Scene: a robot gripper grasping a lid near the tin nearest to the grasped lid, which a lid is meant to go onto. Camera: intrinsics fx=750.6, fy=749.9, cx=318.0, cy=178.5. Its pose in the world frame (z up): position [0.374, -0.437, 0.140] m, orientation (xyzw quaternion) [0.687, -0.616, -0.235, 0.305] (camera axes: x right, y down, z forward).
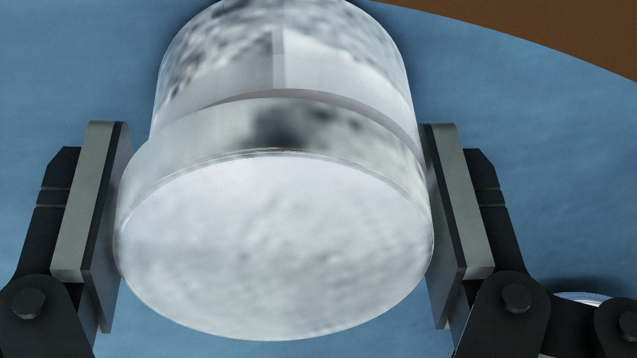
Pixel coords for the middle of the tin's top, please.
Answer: (286, 200)
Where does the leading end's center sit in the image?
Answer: (274, 212)
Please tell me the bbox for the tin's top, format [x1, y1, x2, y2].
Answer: [144, 88, 429, 285]
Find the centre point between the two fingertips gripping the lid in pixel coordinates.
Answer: (274, 153)
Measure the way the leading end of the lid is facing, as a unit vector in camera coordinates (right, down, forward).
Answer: [-0.05, -0.74, 0.67]
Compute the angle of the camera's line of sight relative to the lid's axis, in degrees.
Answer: 50 degrees
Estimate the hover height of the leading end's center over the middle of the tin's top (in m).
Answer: 0.004 m
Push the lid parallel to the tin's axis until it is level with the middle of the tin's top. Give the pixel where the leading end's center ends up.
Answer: (274, 199)
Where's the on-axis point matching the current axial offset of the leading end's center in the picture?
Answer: (287, 213)
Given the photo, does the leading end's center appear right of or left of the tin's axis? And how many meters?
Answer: Left, 0.002 m
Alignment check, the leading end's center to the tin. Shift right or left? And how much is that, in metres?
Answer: Right, 0.002 m
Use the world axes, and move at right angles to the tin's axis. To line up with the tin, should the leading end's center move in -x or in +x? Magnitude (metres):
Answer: 0.000 m
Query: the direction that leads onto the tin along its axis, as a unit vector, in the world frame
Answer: [0.00, 0.00, -1.00]
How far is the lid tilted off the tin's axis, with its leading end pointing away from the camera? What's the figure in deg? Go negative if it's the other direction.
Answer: -3
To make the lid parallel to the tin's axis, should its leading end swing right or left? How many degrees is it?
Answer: 0 degrees
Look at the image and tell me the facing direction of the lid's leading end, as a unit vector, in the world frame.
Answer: [0.05, 0.00, -1.00]
